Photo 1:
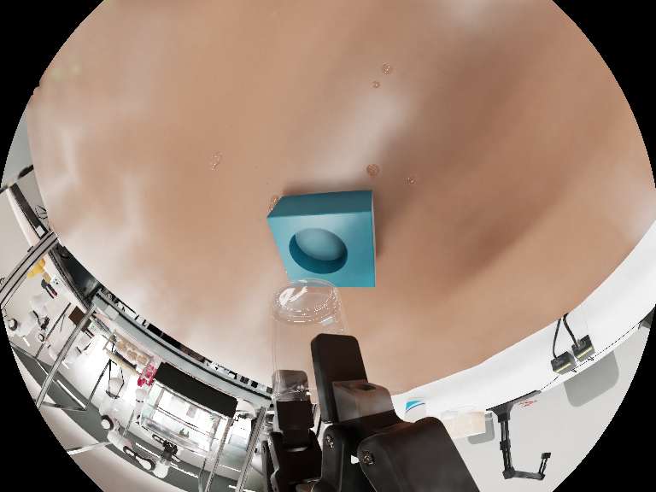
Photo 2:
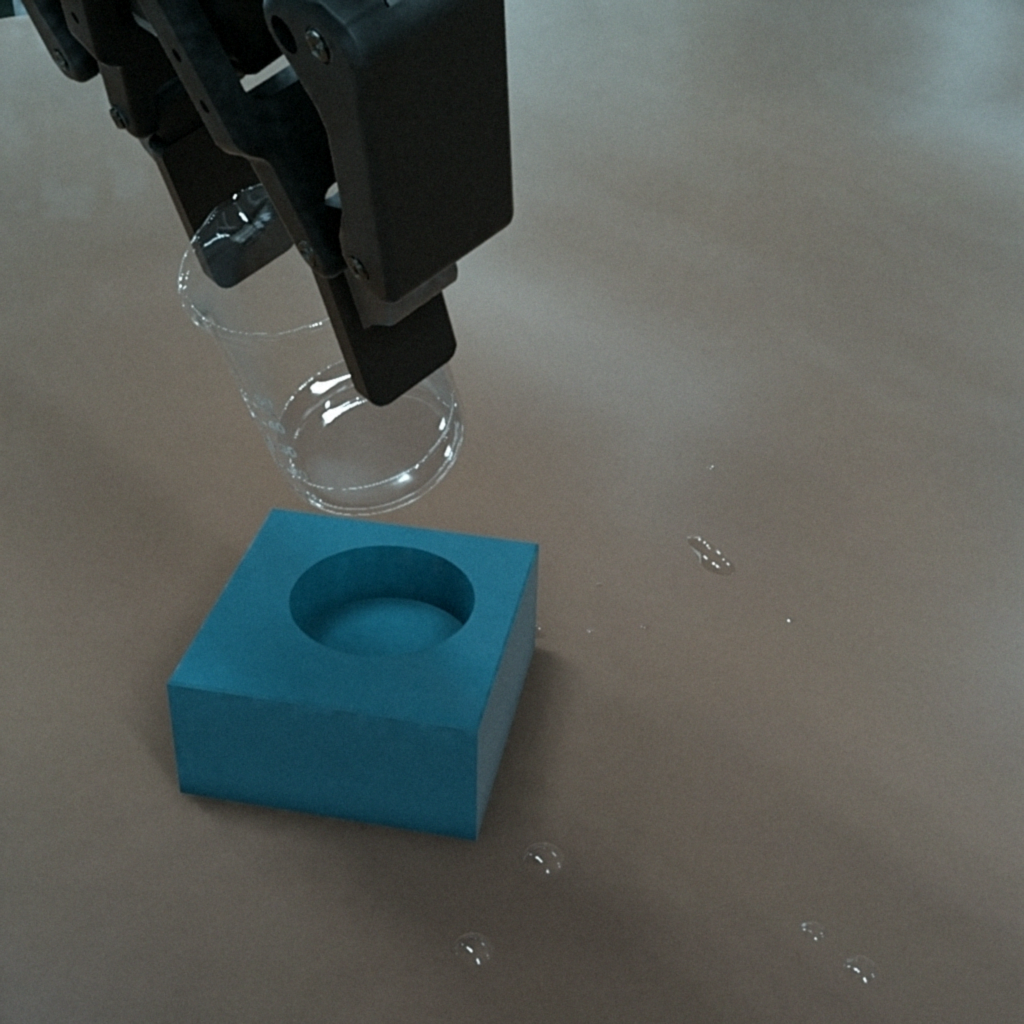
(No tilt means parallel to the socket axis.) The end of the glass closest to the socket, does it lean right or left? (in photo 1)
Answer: It leans left.
